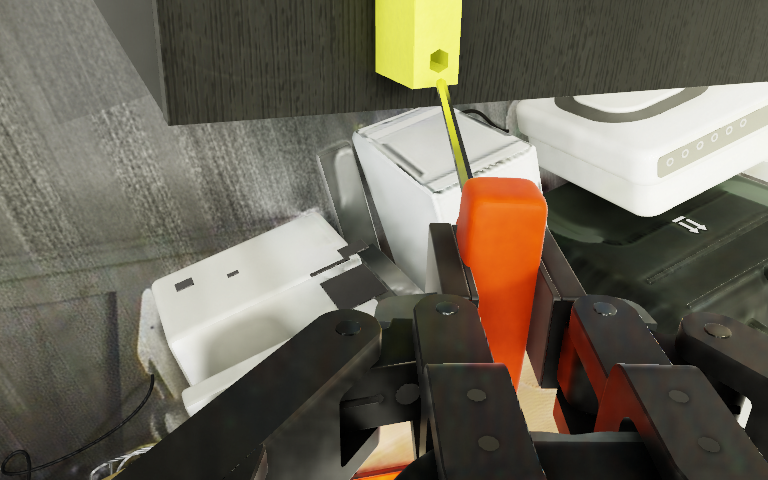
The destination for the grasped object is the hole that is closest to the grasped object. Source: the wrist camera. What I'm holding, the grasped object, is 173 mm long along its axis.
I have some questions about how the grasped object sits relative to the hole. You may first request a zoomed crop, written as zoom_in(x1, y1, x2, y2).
zoom_in(380, 10, 500, 130)
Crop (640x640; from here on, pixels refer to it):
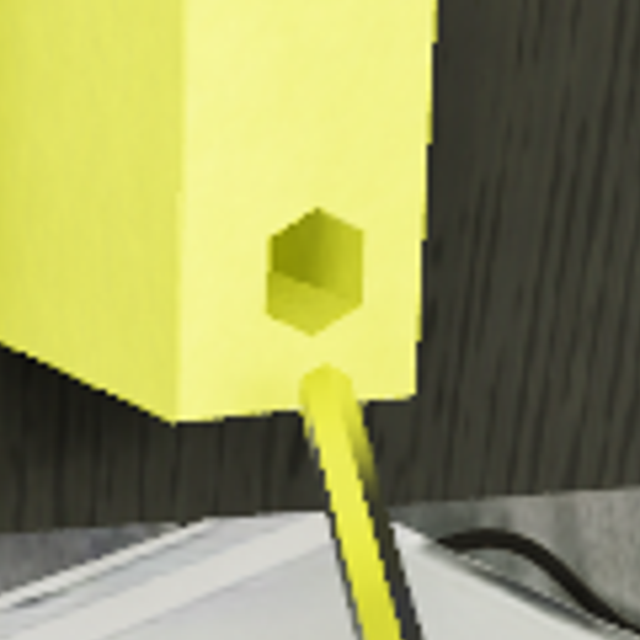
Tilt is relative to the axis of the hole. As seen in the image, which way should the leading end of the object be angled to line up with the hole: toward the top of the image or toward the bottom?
bottom
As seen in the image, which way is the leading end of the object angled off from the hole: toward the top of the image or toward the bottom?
top
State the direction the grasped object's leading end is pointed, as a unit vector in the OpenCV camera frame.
[0.00, -0.53, 0.85]
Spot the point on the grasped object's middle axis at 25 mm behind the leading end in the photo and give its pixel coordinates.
(347, 493)
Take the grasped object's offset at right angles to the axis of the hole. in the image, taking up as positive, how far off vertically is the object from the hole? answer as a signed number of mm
-8.2 mm
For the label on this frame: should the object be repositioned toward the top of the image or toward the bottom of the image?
Top
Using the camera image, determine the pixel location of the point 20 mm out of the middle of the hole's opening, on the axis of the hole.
(440, 318)
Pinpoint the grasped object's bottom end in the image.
(324, 386)
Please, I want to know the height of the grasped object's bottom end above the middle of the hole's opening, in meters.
0.0059 m
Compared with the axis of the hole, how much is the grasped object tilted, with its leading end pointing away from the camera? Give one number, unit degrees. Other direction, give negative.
22
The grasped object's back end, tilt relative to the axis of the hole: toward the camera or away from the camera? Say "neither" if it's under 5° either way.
Toward
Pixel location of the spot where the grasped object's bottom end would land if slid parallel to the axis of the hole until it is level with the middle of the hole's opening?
(289, 372)
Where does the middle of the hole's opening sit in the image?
(314, 272)
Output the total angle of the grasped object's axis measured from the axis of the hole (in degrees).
26°
